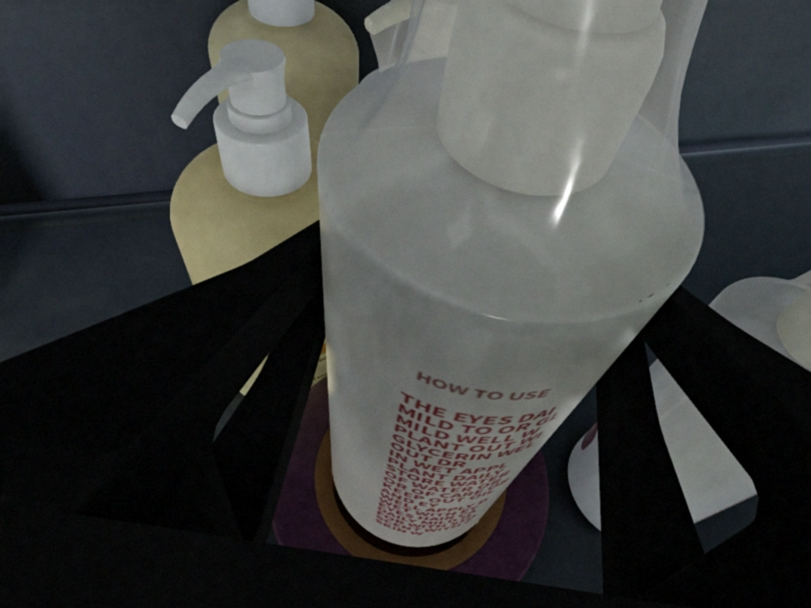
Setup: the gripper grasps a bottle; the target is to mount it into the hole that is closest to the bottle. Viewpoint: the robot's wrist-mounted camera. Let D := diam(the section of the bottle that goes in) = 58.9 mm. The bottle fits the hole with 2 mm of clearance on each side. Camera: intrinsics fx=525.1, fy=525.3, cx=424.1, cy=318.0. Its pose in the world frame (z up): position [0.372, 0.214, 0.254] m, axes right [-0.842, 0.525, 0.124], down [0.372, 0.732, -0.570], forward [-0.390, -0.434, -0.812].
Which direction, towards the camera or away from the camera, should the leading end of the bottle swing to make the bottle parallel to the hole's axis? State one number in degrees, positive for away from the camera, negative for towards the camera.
0
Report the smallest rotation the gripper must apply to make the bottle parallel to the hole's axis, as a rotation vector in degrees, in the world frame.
[1, 0, 0]
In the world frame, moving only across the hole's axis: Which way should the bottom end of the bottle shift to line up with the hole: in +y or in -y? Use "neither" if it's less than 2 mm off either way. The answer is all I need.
-y
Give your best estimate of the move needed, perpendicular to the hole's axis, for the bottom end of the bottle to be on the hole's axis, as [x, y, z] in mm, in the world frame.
[-2.7, -2.4, 0.0]
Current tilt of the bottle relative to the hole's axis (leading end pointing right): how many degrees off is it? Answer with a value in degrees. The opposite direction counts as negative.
0
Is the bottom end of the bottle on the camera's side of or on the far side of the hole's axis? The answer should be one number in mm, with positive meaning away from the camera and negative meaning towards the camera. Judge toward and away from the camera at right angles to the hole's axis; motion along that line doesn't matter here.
-3.7
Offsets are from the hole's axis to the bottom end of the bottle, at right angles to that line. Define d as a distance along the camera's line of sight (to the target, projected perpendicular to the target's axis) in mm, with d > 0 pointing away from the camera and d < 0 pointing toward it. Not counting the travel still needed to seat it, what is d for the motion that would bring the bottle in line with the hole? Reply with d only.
3.7
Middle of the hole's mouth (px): [412, 470]
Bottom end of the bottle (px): [415, 459]
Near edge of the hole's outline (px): [386, 552]
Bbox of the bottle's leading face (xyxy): [332, 385, 496, 547]
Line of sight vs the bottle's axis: 20°
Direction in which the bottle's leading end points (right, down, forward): [-0.13, 0.56, 0.82]
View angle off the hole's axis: 20°
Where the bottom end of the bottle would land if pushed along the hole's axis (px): [409, 479]
